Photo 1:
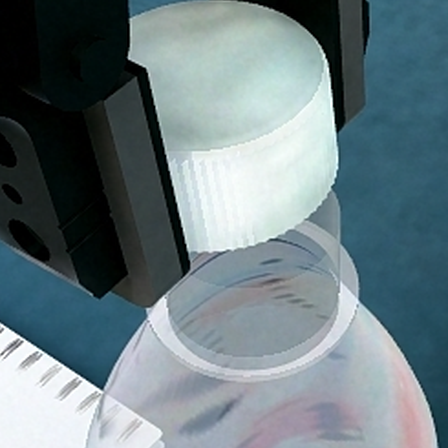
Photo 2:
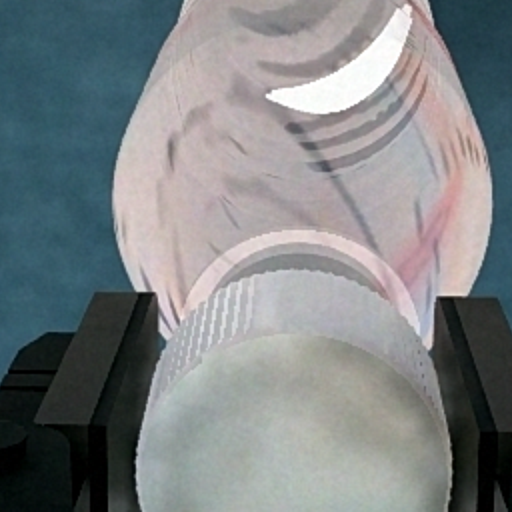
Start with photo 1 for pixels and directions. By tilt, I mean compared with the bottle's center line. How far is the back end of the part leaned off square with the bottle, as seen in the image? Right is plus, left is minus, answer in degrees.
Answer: -3.6°
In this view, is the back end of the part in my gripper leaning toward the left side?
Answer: Yes
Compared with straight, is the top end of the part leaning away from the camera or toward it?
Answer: Away
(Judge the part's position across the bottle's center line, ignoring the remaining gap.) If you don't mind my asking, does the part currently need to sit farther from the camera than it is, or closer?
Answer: closer
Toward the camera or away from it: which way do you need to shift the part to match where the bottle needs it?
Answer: Toward
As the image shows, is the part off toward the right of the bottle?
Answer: No
